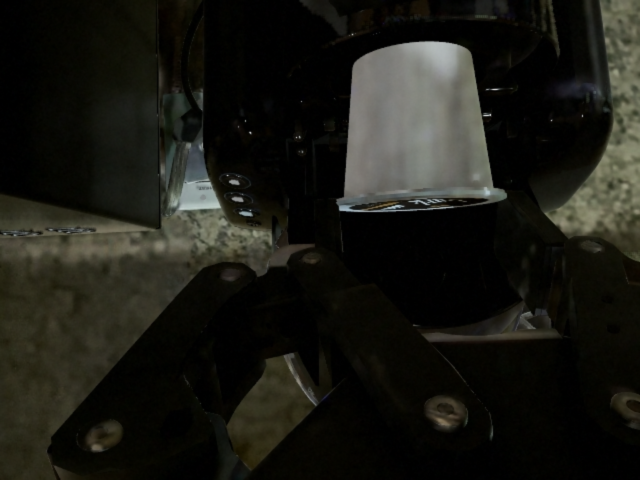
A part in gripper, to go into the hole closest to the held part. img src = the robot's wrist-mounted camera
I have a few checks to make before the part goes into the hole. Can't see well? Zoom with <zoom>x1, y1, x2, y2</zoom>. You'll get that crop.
<zoom>210, 0, 510, 300</zoom>
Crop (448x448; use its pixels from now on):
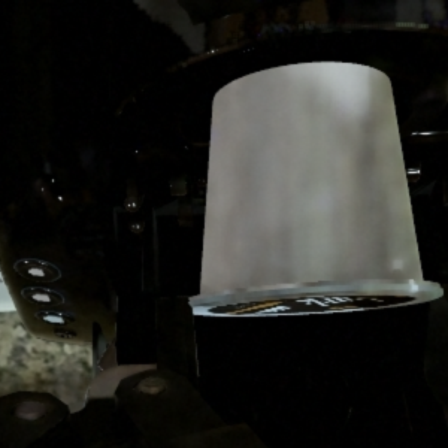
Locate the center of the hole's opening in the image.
(310, 124)
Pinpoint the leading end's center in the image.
(300, 96)
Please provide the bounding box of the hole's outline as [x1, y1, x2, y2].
[214, 84, 411, 155]
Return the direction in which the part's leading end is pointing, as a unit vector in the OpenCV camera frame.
[-0.05, -1.00, 0.02]
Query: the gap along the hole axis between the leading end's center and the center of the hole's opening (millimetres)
4 mm
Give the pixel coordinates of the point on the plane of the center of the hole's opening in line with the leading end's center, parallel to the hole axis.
(298, 75)
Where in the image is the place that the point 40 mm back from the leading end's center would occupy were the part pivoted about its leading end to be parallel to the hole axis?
(312, 288)
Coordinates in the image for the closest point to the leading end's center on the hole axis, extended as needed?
(311, 141)
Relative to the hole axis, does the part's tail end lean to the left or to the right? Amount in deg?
left, 1 degree
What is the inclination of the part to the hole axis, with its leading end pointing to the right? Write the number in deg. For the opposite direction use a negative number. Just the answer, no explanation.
+1
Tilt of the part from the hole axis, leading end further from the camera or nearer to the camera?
nearer
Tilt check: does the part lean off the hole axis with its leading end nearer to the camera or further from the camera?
nearer
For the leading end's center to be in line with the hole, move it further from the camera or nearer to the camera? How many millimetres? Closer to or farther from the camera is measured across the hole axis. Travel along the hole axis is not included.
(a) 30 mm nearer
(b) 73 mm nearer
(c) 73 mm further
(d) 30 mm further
d
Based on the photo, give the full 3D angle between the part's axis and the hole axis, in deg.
3 degrees
